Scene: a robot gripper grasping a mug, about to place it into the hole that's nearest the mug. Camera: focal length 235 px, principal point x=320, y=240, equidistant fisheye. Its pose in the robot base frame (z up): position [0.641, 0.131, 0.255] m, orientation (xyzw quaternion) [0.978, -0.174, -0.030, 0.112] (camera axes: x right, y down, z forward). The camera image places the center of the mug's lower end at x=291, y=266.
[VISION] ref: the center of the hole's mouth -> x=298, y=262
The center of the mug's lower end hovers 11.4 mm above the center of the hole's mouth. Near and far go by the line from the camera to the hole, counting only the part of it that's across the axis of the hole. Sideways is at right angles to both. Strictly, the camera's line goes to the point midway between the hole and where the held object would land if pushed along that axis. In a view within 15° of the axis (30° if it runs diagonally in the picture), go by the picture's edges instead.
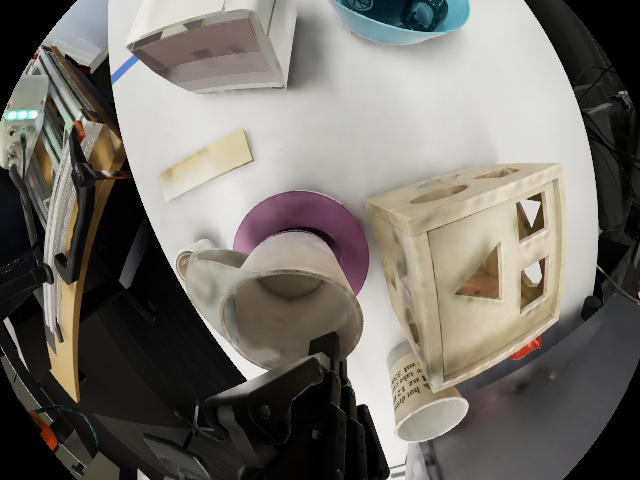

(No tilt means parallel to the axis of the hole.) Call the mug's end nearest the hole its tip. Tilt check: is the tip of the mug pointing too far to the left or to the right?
left

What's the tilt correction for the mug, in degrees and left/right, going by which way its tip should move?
8° right

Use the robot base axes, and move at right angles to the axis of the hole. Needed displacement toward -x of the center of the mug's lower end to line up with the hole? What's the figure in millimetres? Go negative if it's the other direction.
-5.8

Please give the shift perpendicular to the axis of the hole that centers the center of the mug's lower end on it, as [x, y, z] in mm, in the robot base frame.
[5.8, -2.3, 0.0]

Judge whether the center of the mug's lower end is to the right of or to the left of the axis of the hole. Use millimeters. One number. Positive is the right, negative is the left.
-5.8

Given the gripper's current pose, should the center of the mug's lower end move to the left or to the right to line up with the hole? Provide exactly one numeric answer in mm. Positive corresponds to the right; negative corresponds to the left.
5.8

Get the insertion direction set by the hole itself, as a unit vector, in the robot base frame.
[0.00, 0.00, -1.00]

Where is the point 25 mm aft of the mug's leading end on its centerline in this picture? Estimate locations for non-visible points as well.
x=291, y=275

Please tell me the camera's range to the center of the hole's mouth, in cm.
24.1 cm

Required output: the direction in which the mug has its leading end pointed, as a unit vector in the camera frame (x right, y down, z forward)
[-0.12, -0.24, 0.96]

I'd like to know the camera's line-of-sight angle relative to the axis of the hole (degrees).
20°

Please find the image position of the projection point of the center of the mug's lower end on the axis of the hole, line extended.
x=297, y=266

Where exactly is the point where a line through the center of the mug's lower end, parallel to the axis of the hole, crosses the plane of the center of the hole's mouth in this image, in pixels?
x=292, y=262
